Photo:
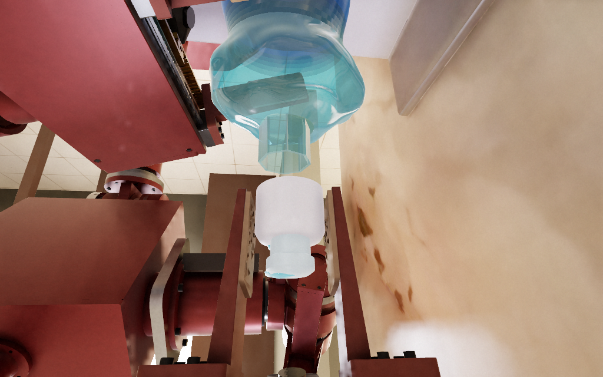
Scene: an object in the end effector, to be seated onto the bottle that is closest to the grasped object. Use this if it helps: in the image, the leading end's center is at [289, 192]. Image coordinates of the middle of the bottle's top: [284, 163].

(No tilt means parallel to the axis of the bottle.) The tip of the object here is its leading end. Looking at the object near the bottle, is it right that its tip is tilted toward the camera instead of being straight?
No

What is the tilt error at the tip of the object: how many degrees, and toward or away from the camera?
4° away from the camera

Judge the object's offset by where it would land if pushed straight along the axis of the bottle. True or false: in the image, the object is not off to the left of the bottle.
True
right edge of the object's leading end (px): [323, 192]
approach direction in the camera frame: [-0.02, -0.92, 0.40]
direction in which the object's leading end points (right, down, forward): [-0.02, -0.88, 0.47]
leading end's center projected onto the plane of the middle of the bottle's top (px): [289, 162]
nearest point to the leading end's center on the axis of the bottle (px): [284, 192]
